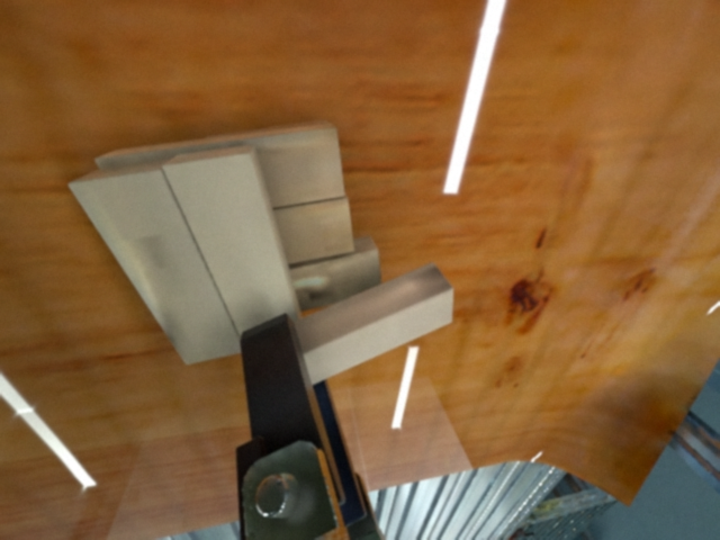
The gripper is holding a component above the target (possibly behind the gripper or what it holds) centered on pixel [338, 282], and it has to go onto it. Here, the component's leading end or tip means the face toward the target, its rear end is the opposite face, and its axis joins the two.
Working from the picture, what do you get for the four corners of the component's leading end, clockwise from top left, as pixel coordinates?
(246, 340), (433, 260), (434, 296), (275, 366)

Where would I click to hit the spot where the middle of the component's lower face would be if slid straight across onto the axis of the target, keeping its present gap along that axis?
(346, 309)

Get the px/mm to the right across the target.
2.2

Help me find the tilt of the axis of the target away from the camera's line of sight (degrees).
35

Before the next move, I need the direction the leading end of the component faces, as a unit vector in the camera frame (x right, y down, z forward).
[-0.34, -0.67, 0.66]

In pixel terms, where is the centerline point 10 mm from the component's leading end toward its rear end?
(358, 336)

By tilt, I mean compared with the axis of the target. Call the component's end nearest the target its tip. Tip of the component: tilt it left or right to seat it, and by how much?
Right by 6°

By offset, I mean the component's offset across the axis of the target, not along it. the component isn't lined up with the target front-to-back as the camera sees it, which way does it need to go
forward, toward the camera

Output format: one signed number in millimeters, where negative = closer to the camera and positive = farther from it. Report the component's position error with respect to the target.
4.1

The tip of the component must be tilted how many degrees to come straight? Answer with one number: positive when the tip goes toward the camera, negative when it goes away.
-13°

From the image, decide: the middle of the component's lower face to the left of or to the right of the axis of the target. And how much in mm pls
0.7 mm right

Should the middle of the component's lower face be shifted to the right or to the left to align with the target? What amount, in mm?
0.7 mm left

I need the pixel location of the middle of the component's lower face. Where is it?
(350, 316)

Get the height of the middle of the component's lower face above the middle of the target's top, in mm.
19.3

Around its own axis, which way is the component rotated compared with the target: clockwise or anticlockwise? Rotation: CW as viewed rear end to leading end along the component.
anticlockwise

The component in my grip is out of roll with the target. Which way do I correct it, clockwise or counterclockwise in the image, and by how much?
Clockwise, by 9°.

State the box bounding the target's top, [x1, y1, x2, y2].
[287, 248, 384, 313]
